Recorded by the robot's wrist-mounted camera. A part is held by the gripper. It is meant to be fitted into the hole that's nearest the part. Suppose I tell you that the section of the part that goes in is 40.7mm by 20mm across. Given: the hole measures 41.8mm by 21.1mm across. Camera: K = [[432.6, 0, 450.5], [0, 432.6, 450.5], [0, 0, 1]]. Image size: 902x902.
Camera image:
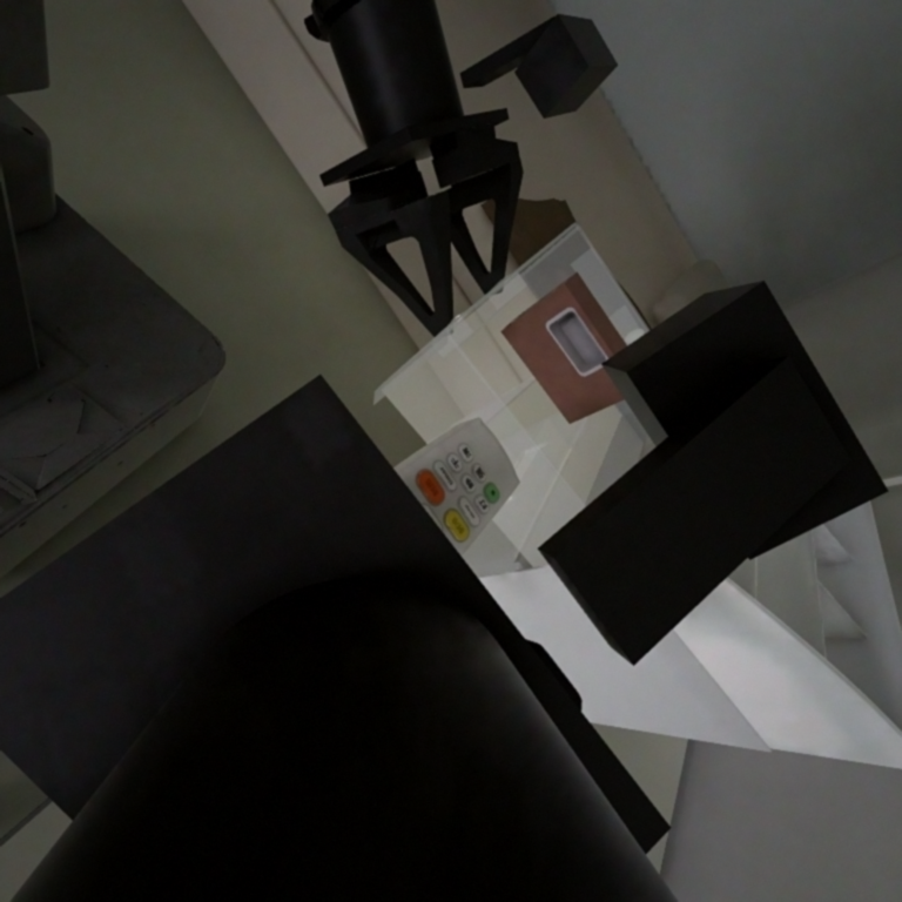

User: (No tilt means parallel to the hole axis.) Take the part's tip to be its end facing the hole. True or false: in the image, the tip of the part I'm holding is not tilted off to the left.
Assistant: True

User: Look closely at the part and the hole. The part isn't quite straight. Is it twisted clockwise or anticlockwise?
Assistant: clockwise

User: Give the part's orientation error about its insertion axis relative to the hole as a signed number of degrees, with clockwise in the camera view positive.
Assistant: 5.1°

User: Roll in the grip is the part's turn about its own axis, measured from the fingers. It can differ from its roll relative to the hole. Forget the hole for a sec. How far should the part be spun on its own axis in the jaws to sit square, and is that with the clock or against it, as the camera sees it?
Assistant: 6.4 degrees against the clock

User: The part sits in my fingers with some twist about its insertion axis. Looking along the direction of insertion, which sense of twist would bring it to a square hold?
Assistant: Counterclockwise

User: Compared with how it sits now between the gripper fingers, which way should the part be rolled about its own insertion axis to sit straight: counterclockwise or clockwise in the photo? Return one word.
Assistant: counterclockwise

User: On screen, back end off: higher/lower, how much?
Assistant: Lower, 5.2°

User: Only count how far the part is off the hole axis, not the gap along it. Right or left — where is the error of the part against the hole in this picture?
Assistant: Left

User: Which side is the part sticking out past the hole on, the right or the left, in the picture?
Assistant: left

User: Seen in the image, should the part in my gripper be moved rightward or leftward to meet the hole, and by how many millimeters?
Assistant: Rightward, 2.1 mm
